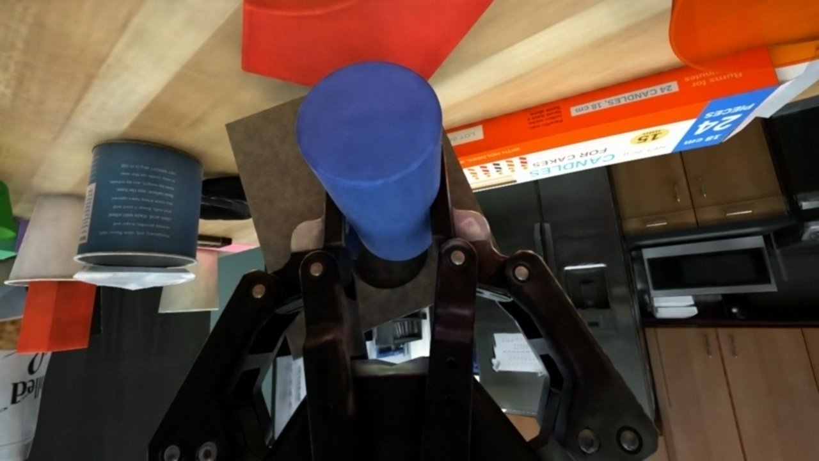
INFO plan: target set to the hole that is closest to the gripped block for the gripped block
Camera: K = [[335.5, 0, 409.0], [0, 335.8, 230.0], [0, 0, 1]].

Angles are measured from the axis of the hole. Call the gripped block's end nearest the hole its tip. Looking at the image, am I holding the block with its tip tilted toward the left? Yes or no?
No
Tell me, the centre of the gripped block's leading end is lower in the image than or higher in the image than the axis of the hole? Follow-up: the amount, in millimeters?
10.3 mm higher
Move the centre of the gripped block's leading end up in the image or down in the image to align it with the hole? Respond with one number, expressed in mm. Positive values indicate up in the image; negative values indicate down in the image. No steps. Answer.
-10.3
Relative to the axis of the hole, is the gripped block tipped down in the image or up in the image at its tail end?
Up
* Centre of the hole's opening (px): [386, 246]
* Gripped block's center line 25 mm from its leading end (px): [391, 200]
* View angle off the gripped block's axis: 20.9°
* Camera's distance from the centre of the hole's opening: 16.3 cm
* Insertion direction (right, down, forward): [0.04, 0.22, 0.98]
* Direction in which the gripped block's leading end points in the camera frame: [0.07, 0.32, 0.95]
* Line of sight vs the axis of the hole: 11.5°
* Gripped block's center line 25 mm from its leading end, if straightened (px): [393, 206]
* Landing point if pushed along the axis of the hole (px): [399, 225]
